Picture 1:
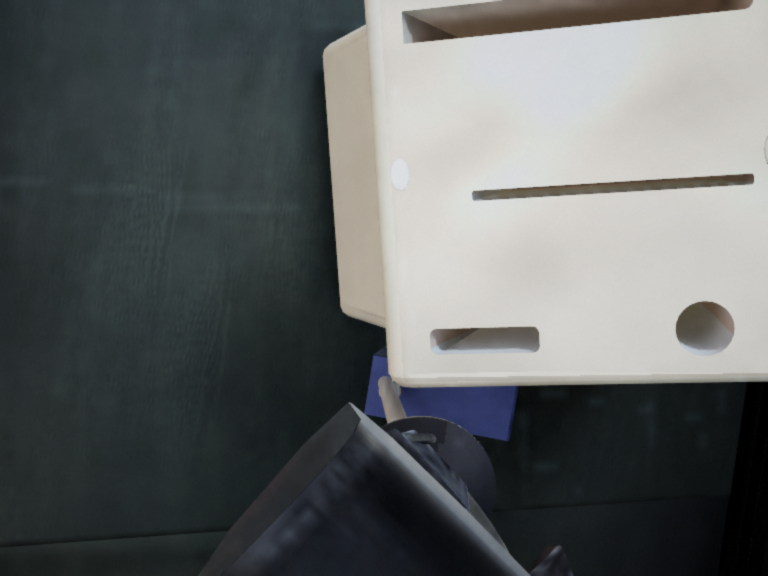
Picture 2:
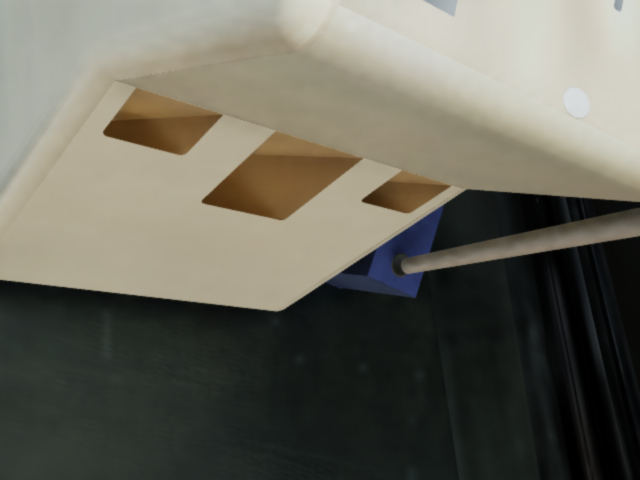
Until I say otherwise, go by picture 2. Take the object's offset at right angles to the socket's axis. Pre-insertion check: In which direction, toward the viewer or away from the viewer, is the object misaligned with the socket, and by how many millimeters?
Toward the viewer, 3 mm

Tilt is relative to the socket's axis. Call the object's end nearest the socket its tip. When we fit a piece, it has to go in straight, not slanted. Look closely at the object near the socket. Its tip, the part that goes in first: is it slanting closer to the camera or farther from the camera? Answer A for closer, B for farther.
A

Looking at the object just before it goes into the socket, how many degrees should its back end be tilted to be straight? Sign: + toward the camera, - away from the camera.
+6.0°

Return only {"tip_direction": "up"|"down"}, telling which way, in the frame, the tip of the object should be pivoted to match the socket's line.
{"tip_direction": "up"}

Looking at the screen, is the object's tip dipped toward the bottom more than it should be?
Yes

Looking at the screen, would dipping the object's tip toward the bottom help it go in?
No
